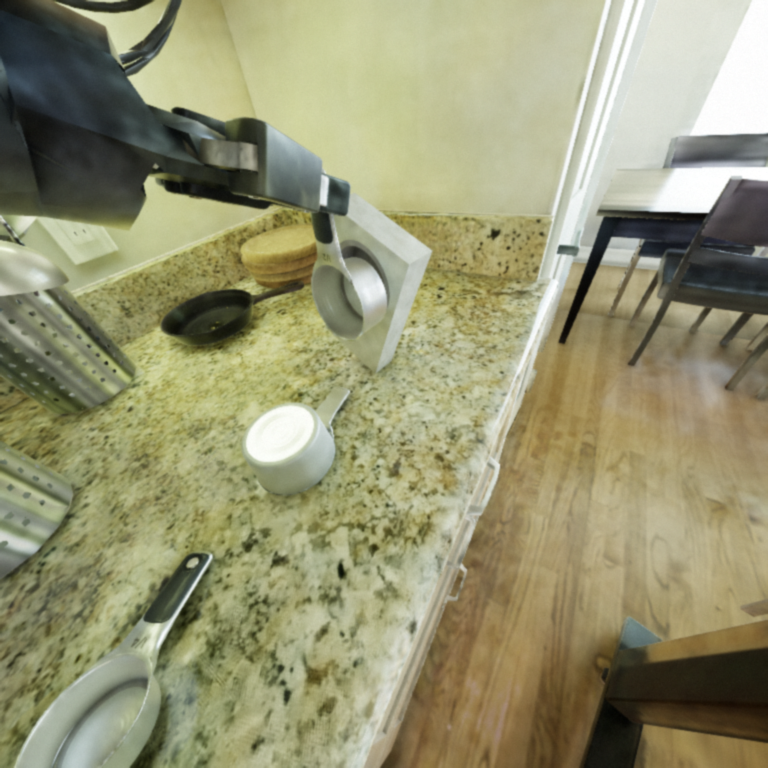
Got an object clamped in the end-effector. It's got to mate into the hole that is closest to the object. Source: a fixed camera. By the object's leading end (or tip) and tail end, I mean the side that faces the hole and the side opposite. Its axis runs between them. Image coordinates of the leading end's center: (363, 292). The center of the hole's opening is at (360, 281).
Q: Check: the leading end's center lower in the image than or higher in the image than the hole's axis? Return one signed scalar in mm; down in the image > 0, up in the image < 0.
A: +10.4
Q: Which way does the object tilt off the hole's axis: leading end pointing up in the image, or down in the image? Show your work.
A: Leading end at (363, 292)
30 mm back along its center line: (340, 302)
If it were straight, that would be at (340, 305)
The difference has a component of 2.5 px up in the image
At about 1.13 px/mm, that's 2.5 / 1.13 = 2.2 mm
Its tail end leans asin(2.2 / 30) = 4° that way, so its leading end points down in the image
=> Down
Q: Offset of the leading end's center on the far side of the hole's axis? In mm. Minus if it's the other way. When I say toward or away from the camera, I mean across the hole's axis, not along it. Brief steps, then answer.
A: Leading end at (363, 292), hole at (360, 281)
Gap along the axis ≈ 16.6 mm
Pushed straight in, it lands at (374, 285)
Its miss has a component of 10.8 px toward the camera
Scale that way ≈ 0.58 px/mm
Offset = 10.8 / 0.58 = 18.6 mm
=> -18.6
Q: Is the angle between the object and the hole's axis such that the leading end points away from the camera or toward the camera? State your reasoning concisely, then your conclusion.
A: If it were straight, the object would be seen about 55° from end-on
It's seen about 52° from end-on
Its tail end leans 55 - 52 = 3° toward the camera, so its leading end points away from the camera
=> Away
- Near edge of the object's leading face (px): (383, 281)
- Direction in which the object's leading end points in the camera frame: [0.68, -0.50, 0.54]
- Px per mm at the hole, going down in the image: 1.0
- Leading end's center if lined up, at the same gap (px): (348, 287)
